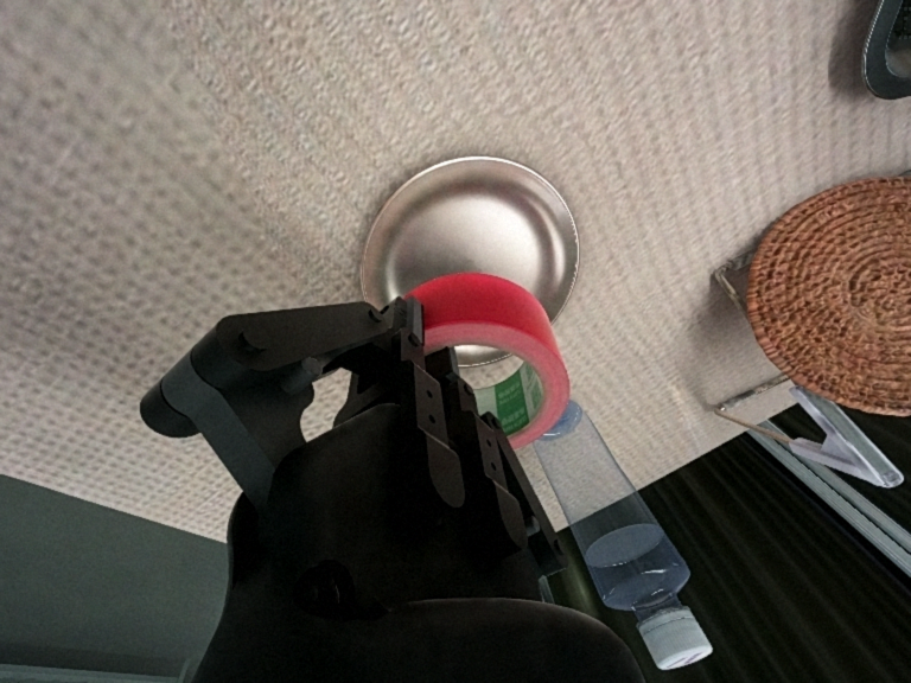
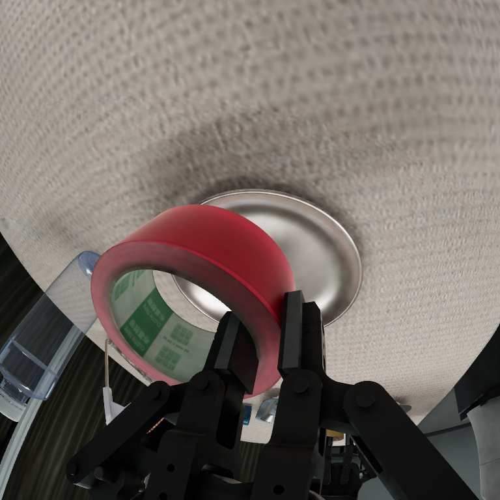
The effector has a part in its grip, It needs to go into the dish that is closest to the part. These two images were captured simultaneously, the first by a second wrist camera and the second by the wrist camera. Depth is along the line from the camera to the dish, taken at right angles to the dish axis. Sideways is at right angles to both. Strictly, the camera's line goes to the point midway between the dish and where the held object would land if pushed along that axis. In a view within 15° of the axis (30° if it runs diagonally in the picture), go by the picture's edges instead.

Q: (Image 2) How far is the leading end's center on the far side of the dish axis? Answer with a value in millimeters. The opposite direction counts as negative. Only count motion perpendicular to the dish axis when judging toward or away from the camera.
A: -10.7

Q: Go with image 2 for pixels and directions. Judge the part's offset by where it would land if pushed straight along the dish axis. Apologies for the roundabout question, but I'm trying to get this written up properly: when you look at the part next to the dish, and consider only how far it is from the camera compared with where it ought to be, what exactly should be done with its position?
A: Move it farther from the camera

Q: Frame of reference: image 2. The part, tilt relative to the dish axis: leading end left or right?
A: Right

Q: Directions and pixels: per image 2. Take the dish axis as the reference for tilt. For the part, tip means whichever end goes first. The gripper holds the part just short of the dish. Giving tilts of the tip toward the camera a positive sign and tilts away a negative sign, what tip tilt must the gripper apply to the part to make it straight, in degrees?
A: +10°

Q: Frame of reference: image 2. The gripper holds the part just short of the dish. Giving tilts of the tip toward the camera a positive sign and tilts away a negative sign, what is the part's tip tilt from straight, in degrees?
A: -10°

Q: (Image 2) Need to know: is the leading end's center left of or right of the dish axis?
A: Left
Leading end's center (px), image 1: (468, 347)
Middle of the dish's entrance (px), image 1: (474, 280)
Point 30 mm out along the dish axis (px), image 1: (485, 302)
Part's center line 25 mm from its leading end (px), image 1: (469, 376)
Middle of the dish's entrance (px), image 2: (260, 283)
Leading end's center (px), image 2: (207, 287)
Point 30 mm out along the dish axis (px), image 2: (252, 317)
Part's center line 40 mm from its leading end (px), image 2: (178, 335)
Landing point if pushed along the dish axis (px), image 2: (220, 258)
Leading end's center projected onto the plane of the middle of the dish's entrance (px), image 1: (461, 325)
